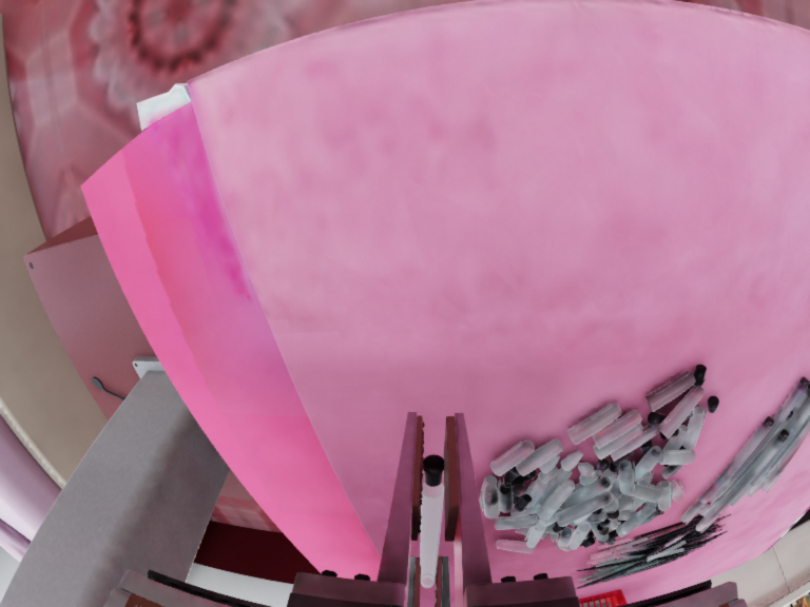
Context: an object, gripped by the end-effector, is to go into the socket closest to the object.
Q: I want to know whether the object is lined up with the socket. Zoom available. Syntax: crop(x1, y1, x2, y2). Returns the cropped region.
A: crop(370, 420, 480, 530)
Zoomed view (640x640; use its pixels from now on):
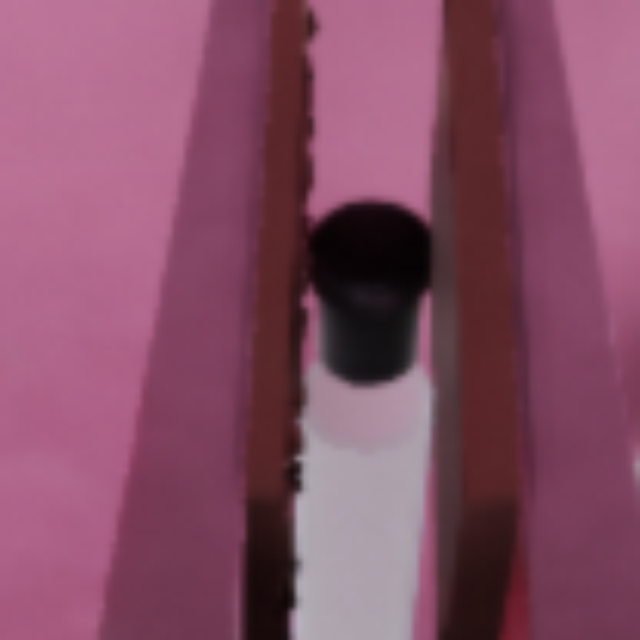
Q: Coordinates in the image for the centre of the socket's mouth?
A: x=365, y=397
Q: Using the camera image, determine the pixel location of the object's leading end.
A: x=368, y=348
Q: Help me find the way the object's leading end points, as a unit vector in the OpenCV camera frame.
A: [0.03, 0.91, 0.42]
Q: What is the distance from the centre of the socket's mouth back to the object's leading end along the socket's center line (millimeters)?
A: 2.7
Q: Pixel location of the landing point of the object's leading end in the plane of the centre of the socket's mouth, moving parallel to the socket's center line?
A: x=367, y=369
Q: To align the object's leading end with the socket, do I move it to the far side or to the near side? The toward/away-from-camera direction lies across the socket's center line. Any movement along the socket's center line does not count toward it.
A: near side
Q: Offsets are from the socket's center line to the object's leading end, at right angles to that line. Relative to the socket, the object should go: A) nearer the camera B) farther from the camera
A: A
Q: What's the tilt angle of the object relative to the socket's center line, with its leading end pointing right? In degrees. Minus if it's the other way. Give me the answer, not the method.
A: 0.4
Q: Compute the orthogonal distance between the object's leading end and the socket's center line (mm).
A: 2.5
